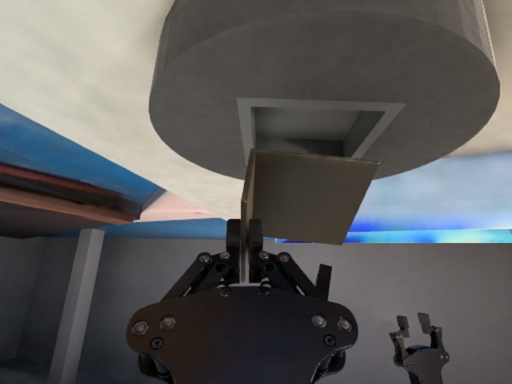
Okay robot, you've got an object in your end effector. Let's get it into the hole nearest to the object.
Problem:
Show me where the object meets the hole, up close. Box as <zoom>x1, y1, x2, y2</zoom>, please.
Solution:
<zoom>130, 70, 410, 350</zoom>
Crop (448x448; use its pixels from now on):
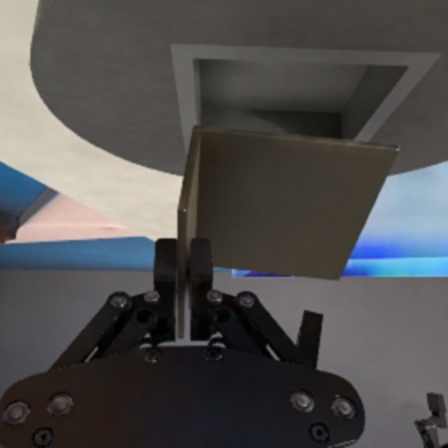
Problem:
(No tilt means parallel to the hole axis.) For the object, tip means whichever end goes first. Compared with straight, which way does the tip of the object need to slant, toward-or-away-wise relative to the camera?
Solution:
Toward the camera
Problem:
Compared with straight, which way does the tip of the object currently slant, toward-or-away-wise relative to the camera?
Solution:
Away from the camera
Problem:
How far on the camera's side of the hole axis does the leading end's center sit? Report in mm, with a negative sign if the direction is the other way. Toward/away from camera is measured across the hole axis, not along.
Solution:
1.0
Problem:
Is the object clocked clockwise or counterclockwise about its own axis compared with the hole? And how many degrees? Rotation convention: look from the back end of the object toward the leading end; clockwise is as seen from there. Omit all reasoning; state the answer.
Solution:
clockwise, 1 deg
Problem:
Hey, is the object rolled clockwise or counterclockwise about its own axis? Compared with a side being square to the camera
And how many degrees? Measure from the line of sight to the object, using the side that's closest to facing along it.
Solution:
clockwise, 9 deg
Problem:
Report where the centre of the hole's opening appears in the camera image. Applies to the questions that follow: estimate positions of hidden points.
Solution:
(282, 116)
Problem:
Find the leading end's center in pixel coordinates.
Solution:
(276, 211)
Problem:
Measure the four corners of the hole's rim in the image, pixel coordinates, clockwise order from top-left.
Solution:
(192, 58), (410, 66), (342, 155), (198, 149)
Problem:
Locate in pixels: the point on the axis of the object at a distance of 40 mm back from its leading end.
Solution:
(277, 297)
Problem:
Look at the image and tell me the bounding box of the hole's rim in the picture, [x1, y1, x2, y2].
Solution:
[192, 58, 410, 155]
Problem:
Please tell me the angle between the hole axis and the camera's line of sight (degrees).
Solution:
64 deg
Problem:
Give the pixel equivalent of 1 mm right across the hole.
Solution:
2.4
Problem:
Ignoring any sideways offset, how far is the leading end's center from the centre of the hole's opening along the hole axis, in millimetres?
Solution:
42.4 mm
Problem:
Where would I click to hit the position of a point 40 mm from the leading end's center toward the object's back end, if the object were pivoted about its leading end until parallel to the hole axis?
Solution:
(275, 313)
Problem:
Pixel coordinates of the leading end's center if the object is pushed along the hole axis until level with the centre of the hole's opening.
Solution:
(277, 115)
